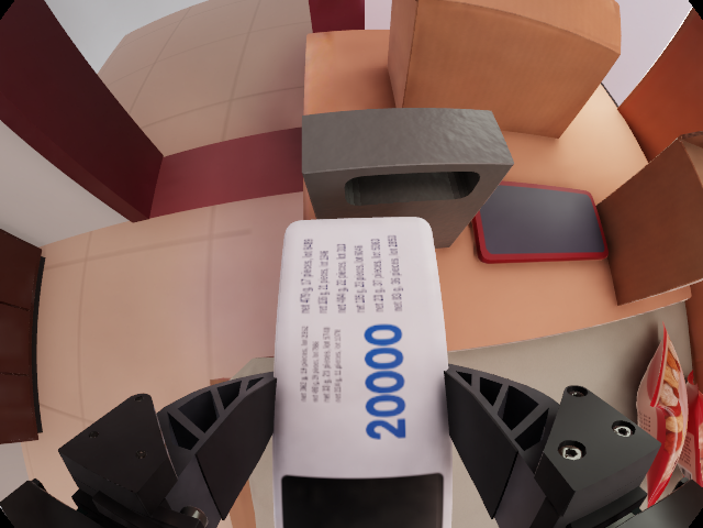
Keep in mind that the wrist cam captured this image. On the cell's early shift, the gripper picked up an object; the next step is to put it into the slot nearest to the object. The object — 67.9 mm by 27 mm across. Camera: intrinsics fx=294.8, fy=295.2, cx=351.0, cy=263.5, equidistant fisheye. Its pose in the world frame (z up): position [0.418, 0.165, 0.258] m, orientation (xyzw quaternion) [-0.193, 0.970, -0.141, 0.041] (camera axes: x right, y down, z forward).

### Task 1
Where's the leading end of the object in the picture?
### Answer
(357, 227)
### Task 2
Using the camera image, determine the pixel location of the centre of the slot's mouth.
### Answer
(413, 188)
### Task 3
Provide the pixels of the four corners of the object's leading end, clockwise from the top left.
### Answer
(291, 218), (423, 214), (417, 236), (299, 239)
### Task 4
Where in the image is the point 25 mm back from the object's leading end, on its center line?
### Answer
(359, 275)
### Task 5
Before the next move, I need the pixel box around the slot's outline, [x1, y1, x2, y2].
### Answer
[344, 171, 480, 205]
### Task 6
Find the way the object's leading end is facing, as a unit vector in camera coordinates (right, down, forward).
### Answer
[-0.01, -0.90, 0.43]
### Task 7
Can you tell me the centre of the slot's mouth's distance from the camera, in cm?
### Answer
15.1 cm
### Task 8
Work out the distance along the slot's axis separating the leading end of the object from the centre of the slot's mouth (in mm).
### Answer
17.2
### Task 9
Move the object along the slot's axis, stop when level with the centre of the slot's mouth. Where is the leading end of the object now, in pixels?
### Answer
(354, 196)
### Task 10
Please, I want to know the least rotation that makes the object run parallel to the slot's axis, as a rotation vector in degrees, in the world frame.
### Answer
[-8, -4, 4]
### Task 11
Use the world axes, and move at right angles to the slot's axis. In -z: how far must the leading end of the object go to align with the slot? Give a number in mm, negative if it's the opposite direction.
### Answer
-3.7
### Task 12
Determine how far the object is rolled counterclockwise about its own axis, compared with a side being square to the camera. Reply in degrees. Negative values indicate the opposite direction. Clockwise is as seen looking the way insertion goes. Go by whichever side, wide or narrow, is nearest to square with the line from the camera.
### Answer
1
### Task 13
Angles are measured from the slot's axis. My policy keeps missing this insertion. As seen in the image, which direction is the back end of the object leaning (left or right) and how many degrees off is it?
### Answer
Left, 3 degrees
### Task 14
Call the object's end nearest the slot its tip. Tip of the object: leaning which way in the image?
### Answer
Right
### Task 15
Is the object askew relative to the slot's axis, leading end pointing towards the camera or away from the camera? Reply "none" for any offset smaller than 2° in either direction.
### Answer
away
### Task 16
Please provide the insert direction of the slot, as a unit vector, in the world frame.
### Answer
[0.47, -0.89, 0.00]
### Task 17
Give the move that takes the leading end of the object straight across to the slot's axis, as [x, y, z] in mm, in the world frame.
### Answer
[-26.3, -13.8, 3.7]
